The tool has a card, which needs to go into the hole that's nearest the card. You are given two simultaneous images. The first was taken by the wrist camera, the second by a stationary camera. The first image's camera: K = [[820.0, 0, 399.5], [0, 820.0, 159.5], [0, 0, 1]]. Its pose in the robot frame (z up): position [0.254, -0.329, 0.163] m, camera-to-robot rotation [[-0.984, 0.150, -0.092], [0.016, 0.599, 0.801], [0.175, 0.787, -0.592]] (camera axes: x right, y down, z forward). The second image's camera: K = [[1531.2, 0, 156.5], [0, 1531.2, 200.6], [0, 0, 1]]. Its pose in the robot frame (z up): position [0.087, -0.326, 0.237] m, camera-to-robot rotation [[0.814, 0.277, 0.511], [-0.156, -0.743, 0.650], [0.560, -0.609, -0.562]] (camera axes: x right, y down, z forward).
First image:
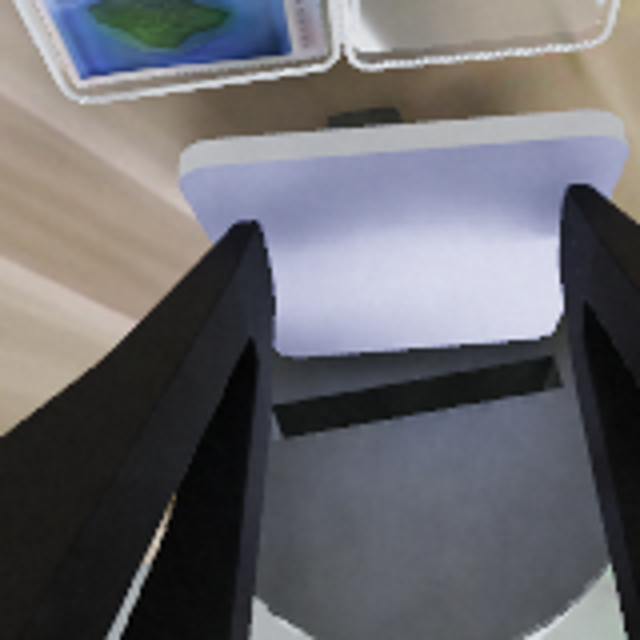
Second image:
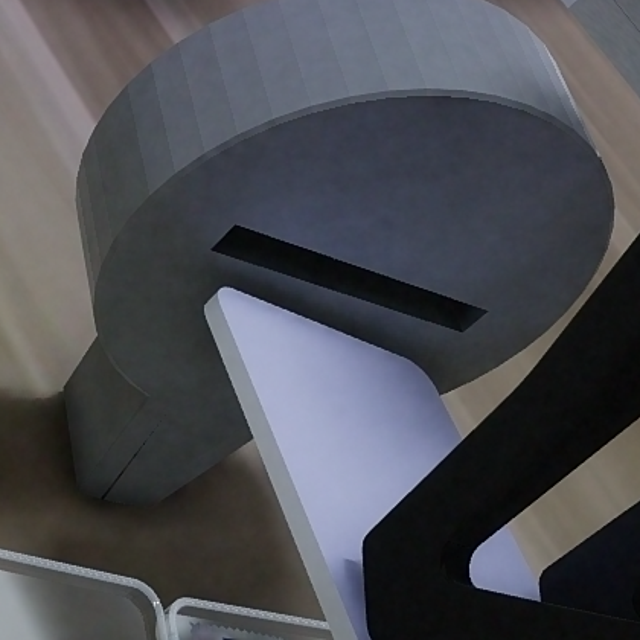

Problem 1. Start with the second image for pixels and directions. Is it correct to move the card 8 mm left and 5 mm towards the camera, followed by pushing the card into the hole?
No. That move goes the wrong way. Swing the card's rear end 7° left and 3° away from the camera, pivoting on its leading end. Roll it 6° counterclockwise, as seen from its rear end. Move the card 8 mm right and 5 mm towards the camera. Then guide it straight in.
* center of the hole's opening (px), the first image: (417, 396)
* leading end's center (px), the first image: (415, 339)
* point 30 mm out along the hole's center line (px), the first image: (417, 326)
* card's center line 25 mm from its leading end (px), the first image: (412, 294)
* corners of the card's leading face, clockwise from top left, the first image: (289, 340), (540, 321), (543, 337), (289, 357)
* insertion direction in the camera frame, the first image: [0.02, 0.60, 0.80]
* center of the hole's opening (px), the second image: (356, 282)
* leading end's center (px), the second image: (316, 331)
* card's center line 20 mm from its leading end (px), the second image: (360, 426)
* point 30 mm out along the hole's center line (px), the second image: (404, 438)
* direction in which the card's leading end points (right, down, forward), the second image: [-0.26, -0.67, 0.69]
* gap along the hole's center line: 4 mm
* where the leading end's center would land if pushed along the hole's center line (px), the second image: (311, 314)
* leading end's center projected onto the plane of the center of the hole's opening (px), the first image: (415, 347)
